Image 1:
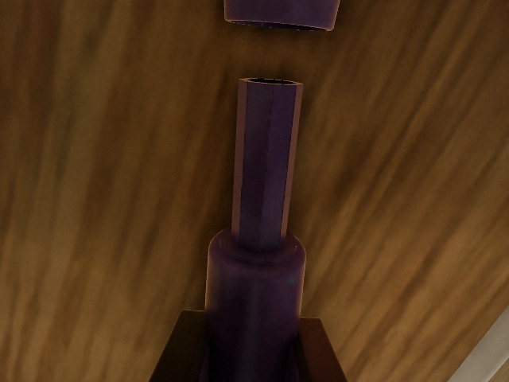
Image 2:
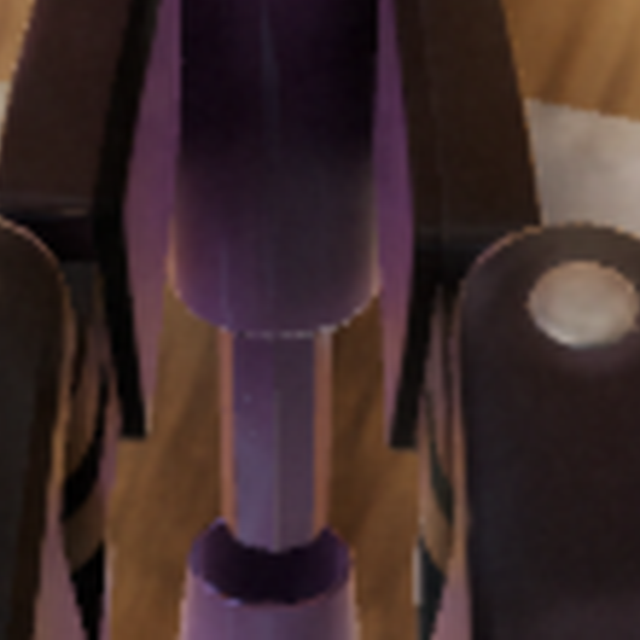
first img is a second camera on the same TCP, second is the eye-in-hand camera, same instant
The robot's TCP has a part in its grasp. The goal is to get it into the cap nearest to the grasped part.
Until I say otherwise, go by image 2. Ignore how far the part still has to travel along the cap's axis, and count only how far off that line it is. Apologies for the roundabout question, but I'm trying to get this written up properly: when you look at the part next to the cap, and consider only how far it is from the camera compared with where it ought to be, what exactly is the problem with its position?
It's too close to the camera
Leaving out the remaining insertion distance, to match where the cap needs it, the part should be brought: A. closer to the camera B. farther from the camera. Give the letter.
B
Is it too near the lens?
Yes
